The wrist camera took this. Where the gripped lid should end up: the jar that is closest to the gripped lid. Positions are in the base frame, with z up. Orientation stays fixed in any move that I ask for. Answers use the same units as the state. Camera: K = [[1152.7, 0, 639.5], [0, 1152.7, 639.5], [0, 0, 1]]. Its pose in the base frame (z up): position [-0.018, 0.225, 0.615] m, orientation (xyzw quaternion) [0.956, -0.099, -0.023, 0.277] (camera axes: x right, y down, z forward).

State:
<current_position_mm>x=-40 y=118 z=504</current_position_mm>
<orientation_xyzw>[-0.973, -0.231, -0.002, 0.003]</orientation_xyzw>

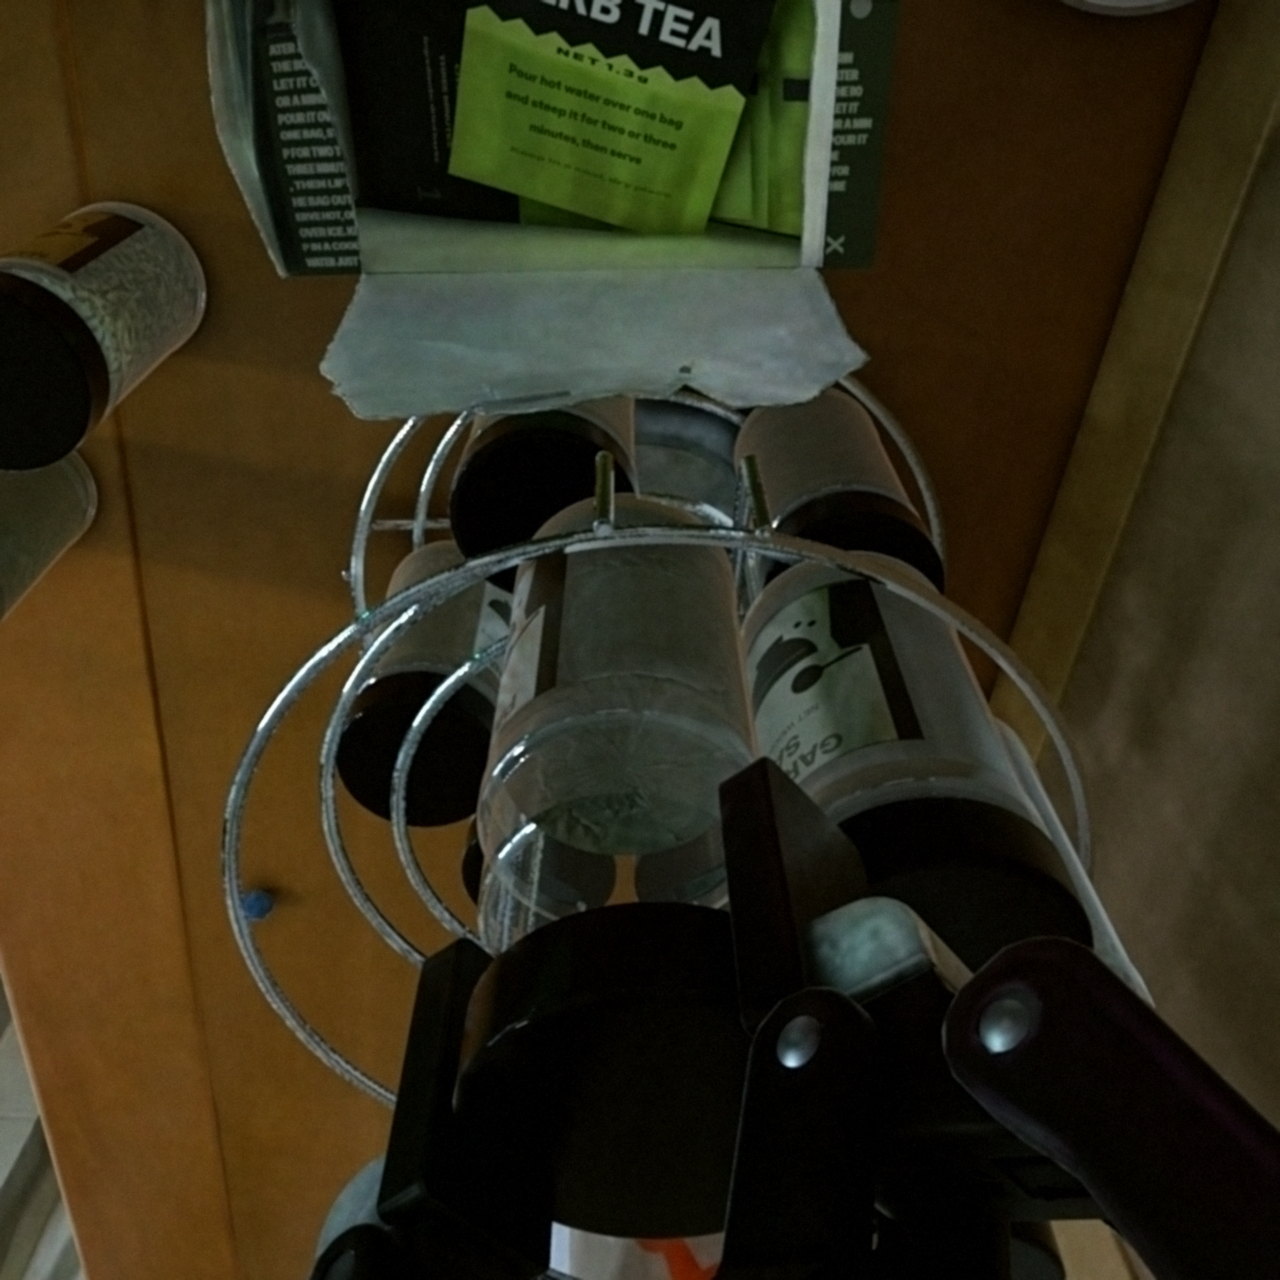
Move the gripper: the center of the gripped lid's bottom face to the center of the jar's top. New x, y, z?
x=-44 y=116 z=466
